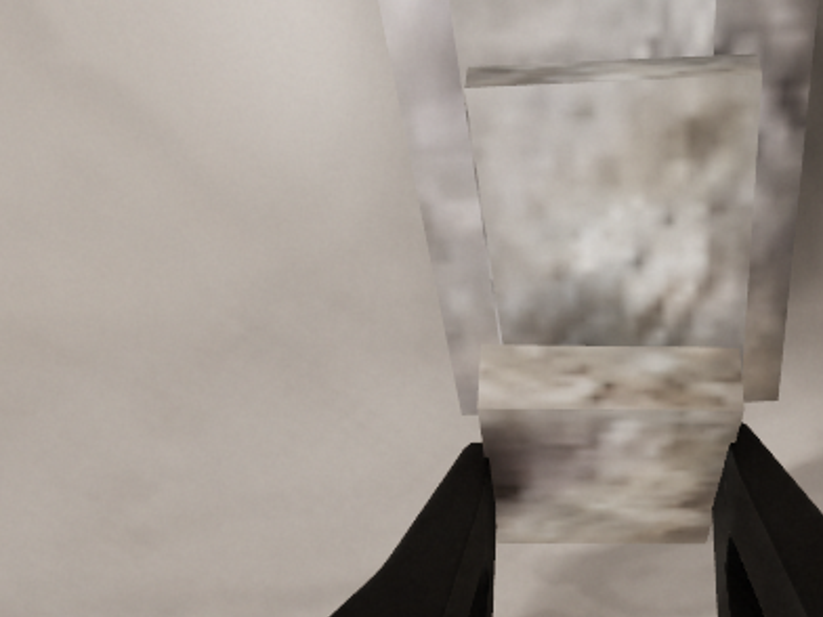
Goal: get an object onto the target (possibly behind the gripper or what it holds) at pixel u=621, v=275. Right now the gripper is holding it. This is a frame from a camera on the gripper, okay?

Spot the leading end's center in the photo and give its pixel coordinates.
(605, 427)
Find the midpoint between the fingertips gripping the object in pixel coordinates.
(605, 467)
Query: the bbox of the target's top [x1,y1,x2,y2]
[462, 72, 763, 427]
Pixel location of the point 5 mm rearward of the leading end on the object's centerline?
(605, 460)
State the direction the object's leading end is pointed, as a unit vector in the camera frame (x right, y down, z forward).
[-0.01, -0.88, 0.47]
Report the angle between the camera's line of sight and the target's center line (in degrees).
37.5°
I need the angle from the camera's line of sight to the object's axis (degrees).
60.7°
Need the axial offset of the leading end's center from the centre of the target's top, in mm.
9.5 mm
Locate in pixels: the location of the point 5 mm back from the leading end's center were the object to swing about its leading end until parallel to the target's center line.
(606, 454)
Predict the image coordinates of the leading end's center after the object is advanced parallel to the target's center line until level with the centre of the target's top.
(604, 377)
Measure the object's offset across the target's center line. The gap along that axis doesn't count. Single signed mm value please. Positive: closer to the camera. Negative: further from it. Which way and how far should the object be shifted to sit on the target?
17.5
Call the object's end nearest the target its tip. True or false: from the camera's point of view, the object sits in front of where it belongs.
False
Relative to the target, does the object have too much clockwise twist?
Yes.
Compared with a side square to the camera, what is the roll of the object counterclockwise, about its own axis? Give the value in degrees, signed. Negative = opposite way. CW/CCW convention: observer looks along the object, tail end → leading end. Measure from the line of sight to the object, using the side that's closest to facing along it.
-2.2
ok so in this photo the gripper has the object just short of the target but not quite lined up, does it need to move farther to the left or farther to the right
farther to the right
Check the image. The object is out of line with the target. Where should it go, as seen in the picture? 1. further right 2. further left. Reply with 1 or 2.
1
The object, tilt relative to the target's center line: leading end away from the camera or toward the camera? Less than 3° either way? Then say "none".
Toward
